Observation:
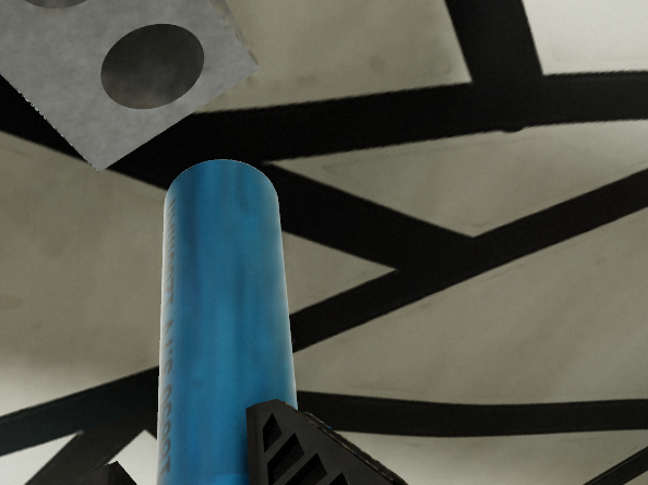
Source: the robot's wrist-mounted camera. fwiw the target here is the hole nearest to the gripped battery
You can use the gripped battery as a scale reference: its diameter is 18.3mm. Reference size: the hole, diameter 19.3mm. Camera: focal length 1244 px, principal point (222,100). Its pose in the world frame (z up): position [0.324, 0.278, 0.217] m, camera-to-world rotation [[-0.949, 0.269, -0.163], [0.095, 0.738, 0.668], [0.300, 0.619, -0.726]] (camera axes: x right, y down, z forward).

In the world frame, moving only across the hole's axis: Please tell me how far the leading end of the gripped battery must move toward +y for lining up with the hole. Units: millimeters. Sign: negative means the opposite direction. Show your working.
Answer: Move to the right ≈ -1.4 mm, along [-0.98, -0.18, 0.00]
Move further from the camera ≈ -1.6 mm, along [-0.18, 0.98, 0.00]
y: -1.4 × -0.18 + -1.6 × 0.98 = -1.3 mm
Answer: -1.3
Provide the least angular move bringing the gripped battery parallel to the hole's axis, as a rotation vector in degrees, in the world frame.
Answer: [-8, -15, 0]
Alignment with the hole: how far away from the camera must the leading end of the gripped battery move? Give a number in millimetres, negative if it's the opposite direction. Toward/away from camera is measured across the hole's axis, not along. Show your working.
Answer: Leading end at (221,203), hole at (153,67)
Gap along the axis ≈ 35.5 mm
Pushed straight in, it lands at (163,70)
Its miss has a component of 6.8 px further from the camera
Scale that way ≈ 4.17 px/mm
Offset = 6.8 / 4.17 = 1.6 mm
Answer: -1.6
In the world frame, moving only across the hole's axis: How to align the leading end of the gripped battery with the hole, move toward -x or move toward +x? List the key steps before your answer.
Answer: Move to the right ≈ -1.4 mm, along [-0.98, -0.18, 0.00]
Move further from the camera ≈ -1.6 mm, along [-0.18, 0.98, 0.00]
x: -1.4 × -0.98 + -1.6 × -0.18 = 1.7 mm
Answer: +x
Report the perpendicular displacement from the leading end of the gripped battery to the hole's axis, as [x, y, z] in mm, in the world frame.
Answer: [1.7, -1.3, 0.0]
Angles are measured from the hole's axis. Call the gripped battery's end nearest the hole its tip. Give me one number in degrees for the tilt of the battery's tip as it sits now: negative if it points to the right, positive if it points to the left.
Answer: -14°
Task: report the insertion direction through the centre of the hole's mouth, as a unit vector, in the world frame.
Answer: [0.00, 0.00, -1.00]
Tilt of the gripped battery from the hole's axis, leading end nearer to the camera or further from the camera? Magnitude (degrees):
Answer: 11° further
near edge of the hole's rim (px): (136,29)
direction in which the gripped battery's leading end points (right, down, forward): [-0.02, -0.55, 0.83]
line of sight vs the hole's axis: 41°
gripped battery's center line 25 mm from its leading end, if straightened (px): (272,318)
